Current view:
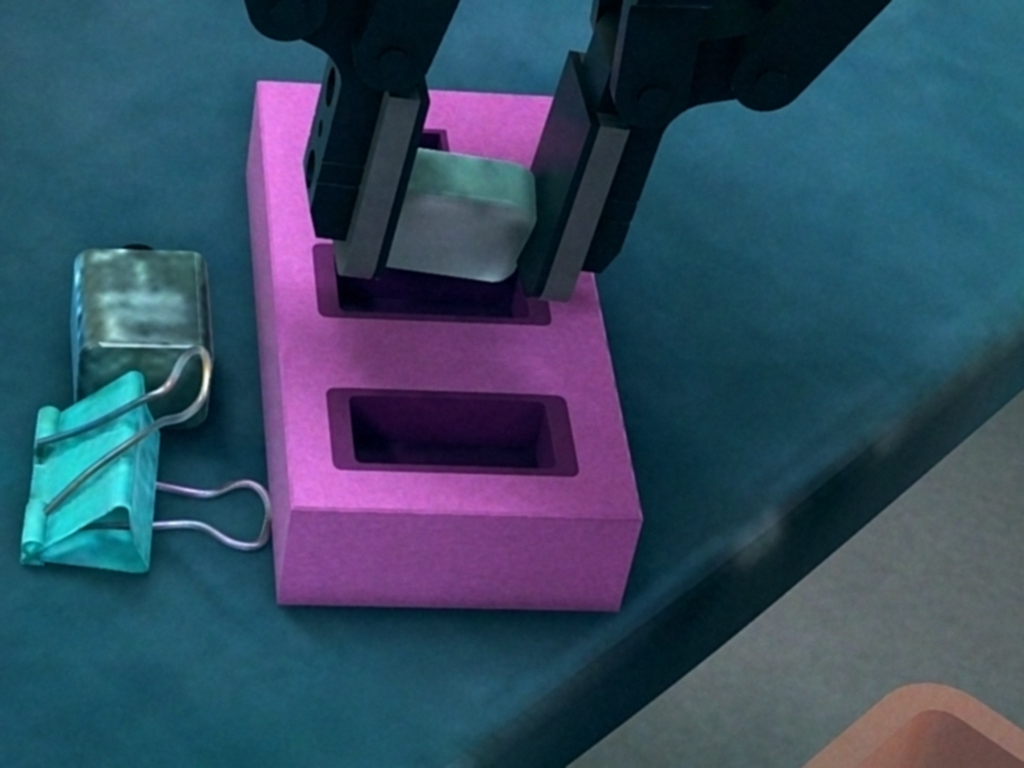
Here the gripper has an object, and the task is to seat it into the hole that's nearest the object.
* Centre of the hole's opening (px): (431, 284)
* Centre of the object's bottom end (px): (433, 251)
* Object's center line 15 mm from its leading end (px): (455, 198)
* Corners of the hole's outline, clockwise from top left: (333, 250), (520, 258), (530, 318), (339, 310)
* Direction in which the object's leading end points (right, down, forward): [-0.27, 0.55, 0.79]
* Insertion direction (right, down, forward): [-0.15, 0.73, 0.67]
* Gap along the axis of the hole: 3.6 mm
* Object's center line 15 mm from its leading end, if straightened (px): (445, 183)
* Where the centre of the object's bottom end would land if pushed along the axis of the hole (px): (430, 267)
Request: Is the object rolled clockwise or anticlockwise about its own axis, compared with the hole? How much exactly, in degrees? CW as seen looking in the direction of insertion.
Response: 2.2 degrees clockwise
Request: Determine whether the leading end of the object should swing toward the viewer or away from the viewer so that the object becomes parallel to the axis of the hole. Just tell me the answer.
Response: Toward
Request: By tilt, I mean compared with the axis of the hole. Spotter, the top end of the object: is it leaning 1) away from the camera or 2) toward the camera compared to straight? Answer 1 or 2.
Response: 2
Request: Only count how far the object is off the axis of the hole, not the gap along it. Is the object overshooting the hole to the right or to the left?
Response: left
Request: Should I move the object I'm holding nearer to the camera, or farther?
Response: I should move it nearer.
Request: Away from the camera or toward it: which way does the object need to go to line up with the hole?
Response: toward
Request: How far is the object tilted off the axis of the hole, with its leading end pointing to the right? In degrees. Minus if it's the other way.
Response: -7.9
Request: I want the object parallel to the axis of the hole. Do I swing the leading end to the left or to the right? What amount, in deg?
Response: 7.9 degrees right
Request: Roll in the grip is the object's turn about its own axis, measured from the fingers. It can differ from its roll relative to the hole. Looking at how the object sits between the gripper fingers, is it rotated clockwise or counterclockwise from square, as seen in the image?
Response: Clockwise
